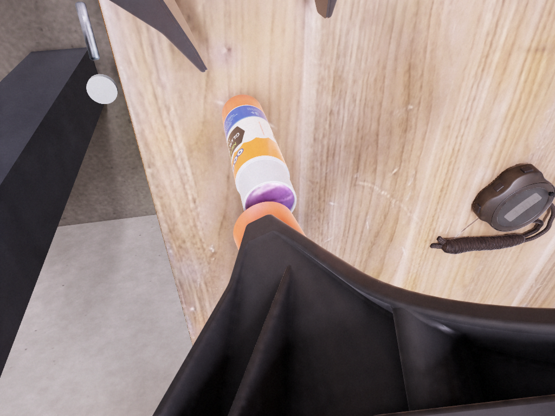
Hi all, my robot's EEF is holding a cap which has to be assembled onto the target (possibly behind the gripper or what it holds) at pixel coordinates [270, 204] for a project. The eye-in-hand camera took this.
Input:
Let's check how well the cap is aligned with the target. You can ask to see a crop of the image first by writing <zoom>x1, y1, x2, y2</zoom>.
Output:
<zoom>190, 150, 320, 280</zoom>
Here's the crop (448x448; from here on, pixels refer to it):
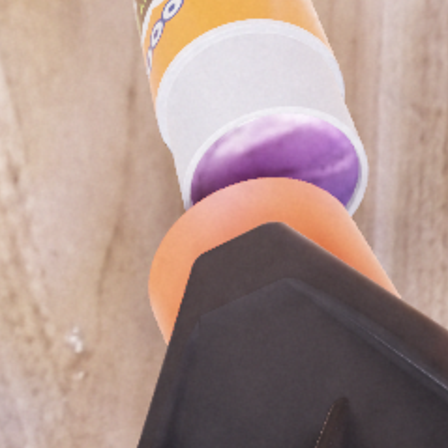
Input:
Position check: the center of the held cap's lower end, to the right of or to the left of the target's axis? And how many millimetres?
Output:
6 mm left
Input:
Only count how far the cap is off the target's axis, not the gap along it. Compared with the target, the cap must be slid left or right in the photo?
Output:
Right
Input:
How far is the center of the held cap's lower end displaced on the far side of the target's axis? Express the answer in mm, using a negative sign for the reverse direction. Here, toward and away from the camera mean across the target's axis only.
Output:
2
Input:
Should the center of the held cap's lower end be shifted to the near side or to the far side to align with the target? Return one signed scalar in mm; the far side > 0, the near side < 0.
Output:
-2
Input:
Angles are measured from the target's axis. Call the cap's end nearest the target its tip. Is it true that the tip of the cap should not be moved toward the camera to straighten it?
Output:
No
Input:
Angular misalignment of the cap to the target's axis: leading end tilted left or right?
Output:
Left
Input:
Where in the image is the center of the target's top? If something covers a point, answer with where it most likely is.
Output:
[277, 186]
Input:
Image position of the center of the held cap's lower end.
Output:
[255, 271]
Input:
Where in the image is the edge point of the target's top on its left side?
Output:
[185, 212]
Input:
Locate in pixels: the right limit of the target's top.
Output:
[368, 160]
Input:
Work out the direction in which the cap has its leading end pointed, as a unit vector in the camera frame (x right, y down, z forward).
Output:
[-0.31, -0.51, 0.80]
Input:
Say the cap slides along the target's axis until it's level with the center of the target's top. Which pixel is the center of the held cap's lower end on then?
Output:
[239, 212]
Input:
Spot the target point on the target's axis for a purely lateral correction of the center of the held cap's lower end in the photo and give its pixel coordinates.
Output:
[295, 244]
